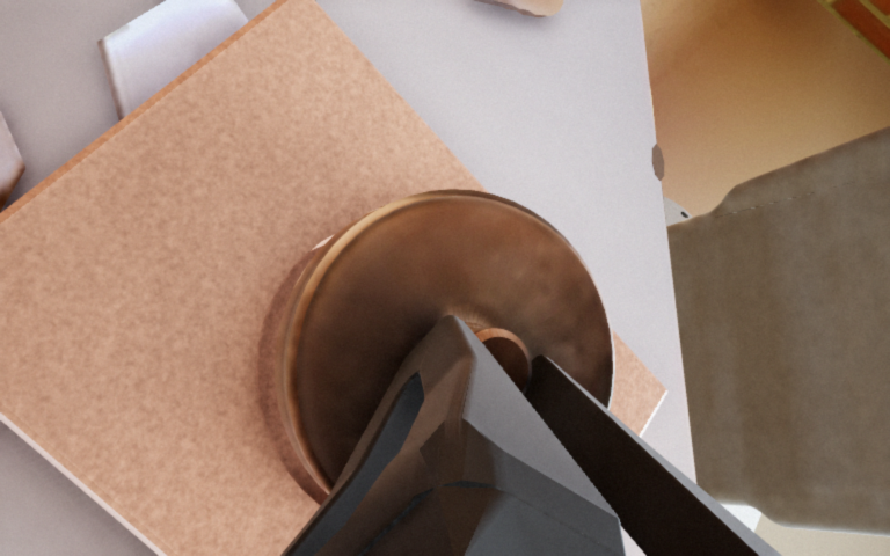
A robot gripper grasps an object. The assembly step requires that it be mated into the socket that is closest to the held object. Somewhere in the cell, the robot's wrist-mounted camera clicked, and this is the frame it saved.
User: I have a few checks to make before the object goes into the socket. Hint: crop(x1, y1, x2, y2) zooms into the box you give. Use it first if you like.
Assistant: crop(230, 66, 720, 556)
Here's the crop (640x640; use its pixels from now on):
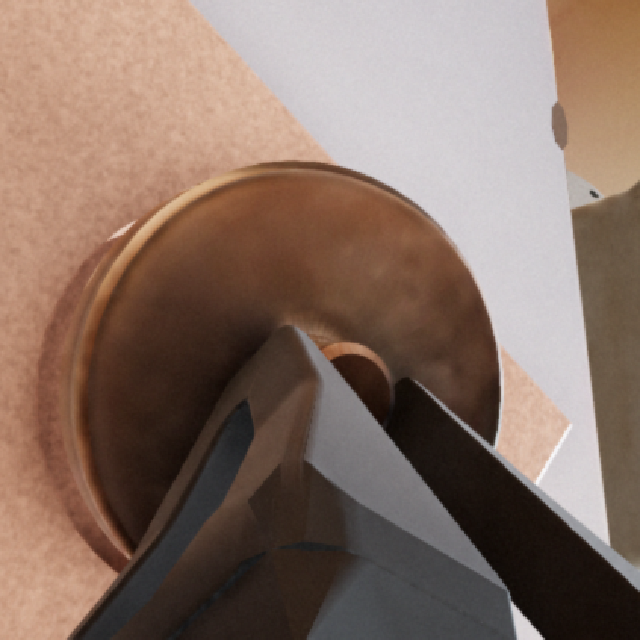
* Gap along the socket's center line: 14.1 mm
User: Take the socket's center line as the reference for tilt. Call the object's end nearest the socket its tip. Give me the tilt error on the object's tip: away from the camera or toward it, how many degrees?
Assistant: Away from the camera, 8°
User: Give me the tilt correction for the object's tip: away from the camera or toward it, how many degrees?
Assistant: Toward the camera, 8°
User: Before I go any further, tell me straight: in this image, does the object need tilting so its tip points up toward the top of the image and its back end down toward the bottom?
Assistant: No
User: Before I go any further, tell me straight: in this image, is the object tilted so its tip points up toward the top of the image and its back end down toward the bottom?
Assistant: Yes
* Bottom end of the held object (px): (275, 387)
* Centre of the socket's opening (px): (237, 398)
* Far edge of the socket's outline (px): (400, 361)
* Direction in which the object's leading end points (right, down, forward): [-0.38, 0.05, 0.93]
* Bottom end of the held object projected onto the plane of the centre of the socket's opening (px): (236, 396)
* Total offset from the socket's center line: 0.4 mm
